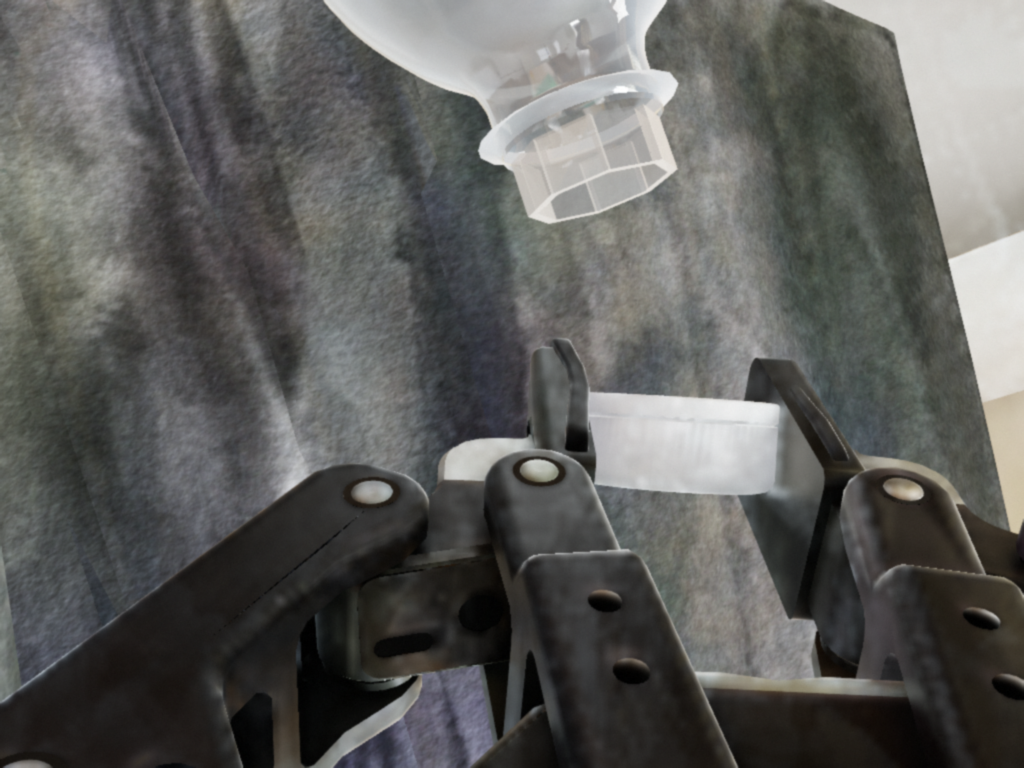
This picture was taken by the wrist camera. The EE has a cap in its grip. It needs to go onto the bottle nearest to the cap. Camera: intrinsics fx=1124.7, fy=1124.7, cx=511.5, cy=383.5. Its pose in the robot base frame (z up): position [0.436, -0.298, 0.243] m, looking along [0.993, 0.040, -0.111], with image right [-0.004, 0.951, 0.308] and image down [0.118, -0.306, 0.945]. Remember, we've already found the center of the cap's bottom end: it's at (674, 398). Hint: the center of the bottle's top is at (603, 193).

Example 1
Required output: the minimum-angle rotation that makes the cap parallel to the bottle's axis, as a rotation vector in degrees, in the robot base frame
[-21, -6, 0]
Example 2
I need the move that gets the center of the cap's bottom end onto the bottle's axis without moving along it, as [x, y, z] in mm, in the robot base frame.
[7.4, 1.2, 0.0]
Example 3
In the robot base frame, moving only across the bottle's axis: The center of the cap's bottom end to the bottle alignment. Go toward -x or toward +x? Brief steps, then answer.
Move to the right ≈ -0.1 mm, along [-0.17, 0.99, 0.00]
Move away from the viewer ≈ 7.5 mm, along [0.99, 0.17, 0.00]
x: -0.1 × -0.17 + 7.5 × 0.99 = 7.4 mm
So: +x
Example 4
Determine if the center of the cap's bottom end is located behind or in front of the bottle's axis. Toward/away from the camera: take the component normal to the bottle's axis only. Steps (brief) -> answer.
Leading end at (674, 398), bottle at (603, 193)
Gap along the axis ≈ 32.9 mm
Pushed straight on, it lands at (599, 180)
Its miss has a component of 12.9 px toward the viewer
Scale that way ≈ 1.71 px/mm
Offset = 12.9 / 1.71 = 7.5 mm
So: In front
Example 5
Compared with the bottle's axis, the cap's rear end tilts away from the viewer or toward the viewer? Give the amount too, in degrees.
Away, 2°
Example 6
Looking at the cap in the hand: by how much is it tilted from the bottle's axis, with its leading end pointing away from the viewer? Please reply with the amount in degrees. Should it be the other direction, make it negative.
-2
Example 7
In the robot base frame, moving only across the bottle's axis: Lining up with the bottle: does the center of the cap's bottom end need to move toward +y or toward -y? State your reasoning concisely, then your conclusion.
Move to the right ≈ -0.1 mm, along [-0.17, 0.99, 0.00]
Move away from the viewer ≈ 7.5 mm, along [0.99, 0.17, 0.00]
y: -0.1 × 0.99 + 7.5 × 0.17 = 1.2 mm
So: +y
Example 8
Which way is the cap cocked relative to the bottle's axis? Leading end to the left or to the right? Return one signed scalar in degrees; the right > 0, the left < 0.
+22
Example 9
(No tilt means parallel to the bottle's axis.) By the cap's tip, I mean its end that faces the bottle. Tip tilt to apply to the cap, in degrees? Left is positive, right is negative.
+22°
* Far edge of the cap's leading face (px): (676, 400)
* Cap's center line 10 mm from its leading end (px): (670, 470)
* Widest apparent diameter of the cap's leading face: 208 px
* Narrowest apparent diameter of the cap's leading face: 4 px
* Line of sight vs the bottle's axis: 76°
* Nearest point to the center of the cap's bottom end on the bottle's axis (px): (675, 401)
